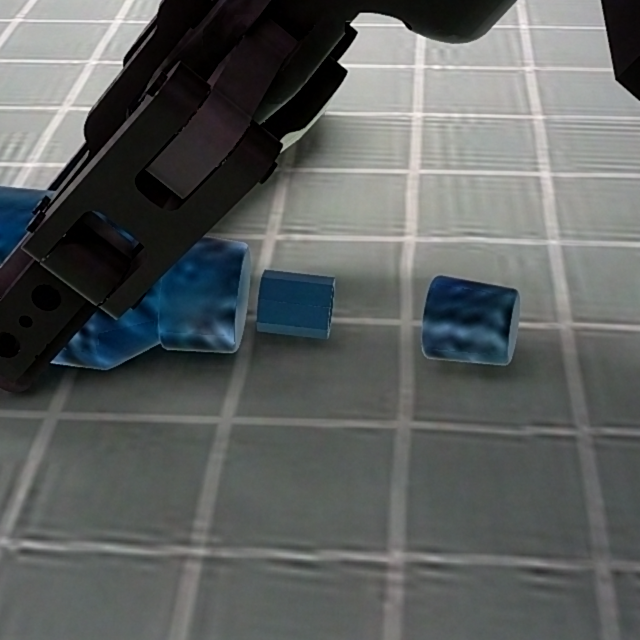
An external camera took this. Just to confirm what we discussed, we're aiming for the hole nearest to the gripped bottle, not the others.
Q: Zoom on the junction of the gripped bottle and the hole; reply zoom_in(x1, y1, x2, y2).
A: zoom_in(170, 170, 560, 560)
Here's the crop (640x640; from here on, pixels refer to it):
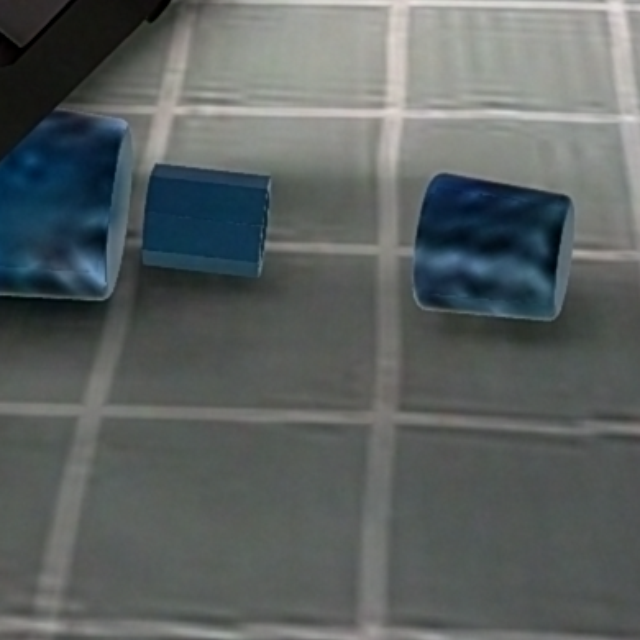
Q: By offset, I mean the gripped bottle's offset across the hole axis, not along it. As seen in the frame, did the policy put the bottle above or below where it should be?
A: Below
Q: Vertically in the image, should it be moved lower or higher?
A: Higher
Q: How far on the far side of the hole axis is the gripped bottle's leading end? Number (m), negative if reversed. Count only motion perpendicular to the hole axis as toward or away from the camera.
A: 0.009
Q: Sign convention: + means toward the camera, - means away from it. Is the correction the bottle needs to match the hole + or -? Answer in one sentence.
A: The correction is +.
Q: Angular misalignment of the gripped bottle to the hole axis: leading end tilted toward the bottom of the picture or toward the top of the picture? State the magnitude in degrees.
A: 1° up
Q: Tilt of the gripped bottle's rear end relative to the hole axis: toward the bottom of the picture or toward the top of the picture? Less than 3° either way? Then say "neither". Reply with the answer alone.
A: neither
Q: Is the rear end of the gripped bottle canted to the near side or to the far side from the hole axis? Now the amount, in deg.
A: 10° to the near side
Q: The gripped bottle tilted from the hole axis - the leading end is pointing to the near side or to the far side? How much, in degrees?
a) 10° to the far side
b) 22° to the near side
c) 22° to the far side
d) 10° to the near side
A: a
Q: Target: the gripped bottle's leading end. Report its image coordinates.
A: (265, 227)
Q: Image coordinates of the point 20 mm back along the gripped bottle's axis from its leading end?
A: (127, 211)
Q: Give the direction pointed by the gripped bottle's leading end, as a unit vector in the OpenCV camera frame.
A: [0.99, 0.11, -0.06]
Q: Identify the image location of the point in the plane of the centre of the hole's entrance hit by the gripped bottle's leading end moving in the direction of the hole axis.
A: (435, 249)
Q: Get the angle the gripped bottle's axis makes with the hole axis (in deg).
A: 10
